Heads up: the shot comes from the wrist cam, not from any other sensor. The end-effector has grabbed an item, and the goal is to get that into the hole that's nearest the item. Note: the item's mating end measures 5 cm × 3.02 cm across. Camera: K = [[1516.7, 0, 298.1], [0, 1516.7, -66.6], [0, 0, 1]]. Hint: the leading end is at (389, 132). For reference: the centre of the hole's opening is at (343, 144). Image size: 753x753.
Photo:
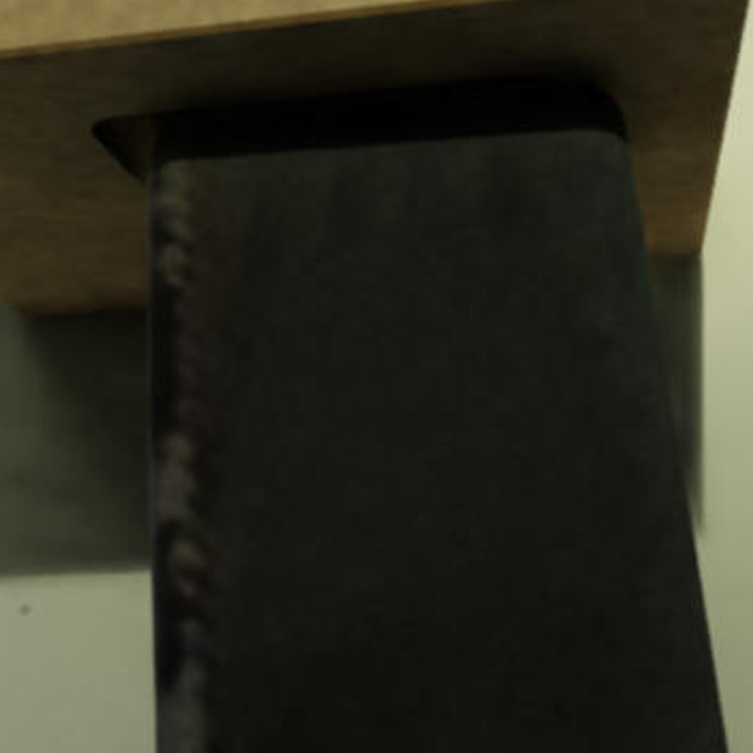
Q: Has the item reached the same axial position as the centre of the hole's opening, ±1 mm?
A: Yes
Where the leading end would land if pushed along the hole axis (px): (389, 132)
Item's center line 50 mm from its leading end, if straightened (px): (427, 633)
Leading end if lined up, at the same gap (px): (343, 144)
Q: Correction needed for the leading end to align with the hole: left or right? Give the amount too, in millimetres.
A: Left, 5.2 mm
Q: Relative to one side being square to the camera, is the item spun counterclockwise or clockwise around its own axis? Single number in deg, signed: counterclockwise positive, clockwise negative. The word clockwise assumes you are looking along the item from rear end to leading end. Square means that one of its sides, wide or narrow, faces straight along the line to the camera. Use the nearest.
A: 4
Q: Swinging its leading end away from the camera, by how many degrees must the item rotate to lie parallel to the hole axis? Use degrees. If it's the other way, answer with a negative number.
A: 1
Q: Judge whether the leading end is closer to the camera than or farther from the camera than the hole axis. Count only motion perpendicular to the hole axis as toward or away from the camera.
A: Closer
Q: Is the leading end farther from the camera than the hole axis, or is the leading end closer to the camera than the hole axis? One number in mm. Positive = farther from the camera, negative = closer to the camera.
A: -2.8
